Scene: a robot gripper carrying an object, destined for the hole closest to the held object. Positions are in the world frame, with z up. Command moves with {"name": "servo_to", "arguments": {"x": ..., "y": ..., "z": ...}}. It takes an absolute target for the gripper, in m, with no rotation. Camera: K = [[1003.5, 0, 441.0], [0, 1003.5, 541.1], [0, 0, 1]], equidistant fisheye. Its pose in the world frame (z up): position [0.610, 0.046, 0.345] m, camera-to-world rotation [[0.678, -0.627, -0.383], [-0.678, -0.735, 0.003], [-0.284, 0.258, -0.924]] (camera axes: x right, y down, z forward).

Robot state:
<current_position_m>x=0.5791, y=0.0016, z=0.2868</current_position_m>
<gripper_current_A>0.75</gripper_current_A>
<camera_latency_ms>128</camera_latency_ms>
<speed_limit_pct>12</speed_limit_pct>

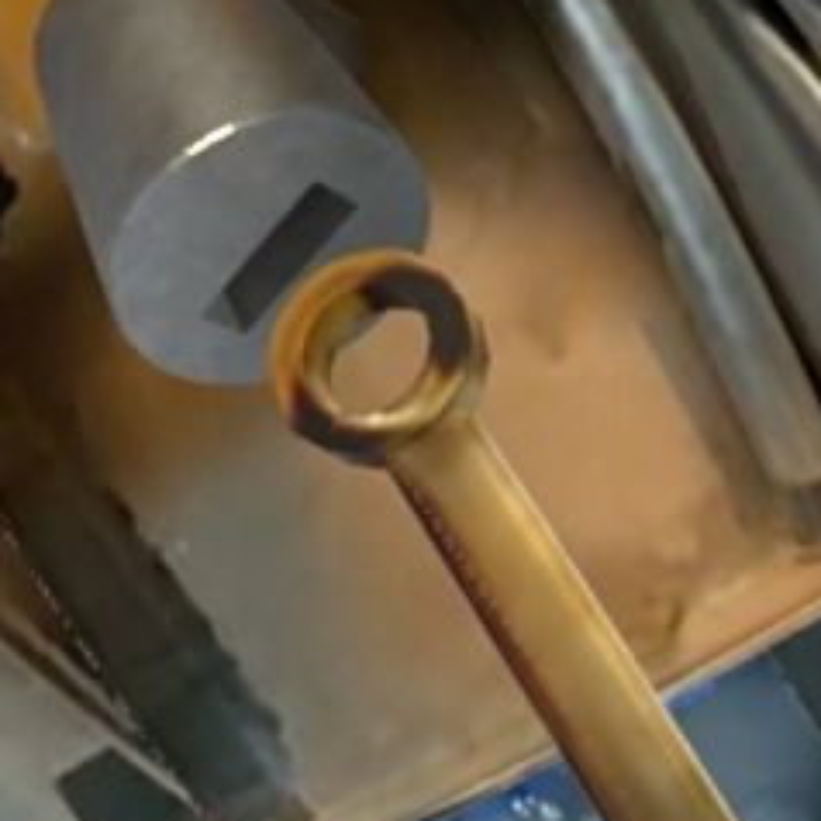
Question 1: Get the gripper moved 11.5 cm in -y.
{"name": "servo_to", "arguments": {"x": 0.5791, "y": -0.1134, "z": 0.2868}}
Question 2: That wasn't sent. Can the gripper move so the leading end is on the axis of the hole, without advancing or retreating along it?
{"name": "servo_to", "arguments": {"x": 0.5738, "y": -0.0004, "z": 0.2835}}
